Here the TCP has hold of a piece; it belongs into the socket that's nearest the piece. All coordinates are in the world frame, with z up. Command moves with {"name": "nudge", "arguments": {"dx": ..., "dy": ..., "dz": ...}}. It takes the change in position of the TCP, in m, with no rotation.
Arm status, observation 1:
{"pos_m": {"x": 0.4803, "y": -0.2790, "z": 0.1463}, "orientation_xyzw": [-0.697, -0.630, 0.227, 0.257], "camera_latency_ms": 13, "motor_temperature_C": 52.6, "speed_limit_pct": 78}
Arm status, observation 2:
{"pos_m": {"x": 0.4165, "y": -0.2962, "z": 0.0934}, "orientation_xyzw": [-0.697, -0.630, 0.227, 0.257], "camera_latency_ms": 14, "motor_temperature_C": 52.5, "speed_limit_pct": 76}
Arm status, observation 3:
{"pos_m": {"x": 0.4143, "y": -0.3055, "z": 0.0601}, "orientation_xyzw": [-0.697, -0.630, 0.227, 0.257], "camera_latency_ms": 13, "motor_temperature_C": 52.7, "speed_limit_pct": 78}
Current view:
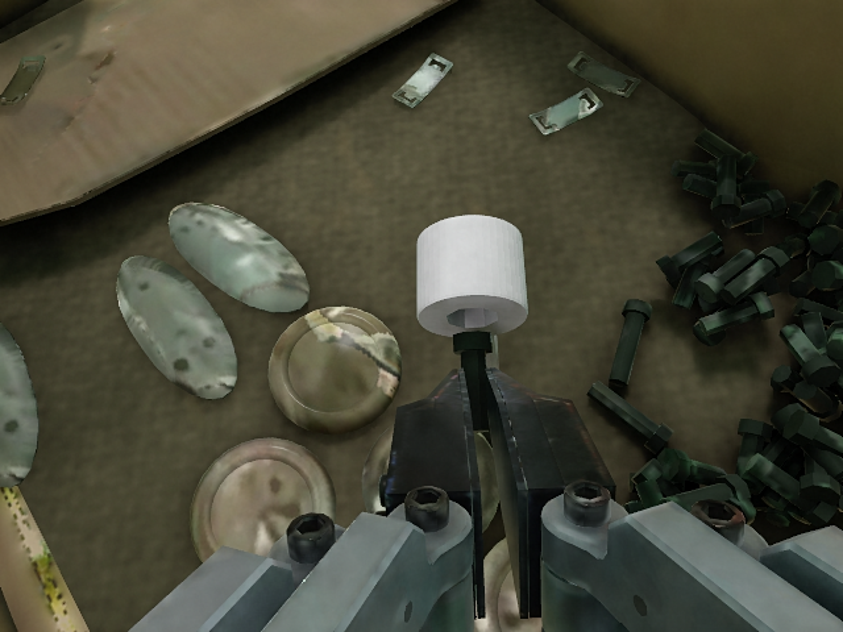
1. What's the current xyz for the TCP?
{"x": 0.4143, "y": -0.3055, "z": 0.0601}
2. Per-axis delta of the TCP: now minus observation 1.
{"x": -0.0660, "y": -0.0265, "z": -0.0862}
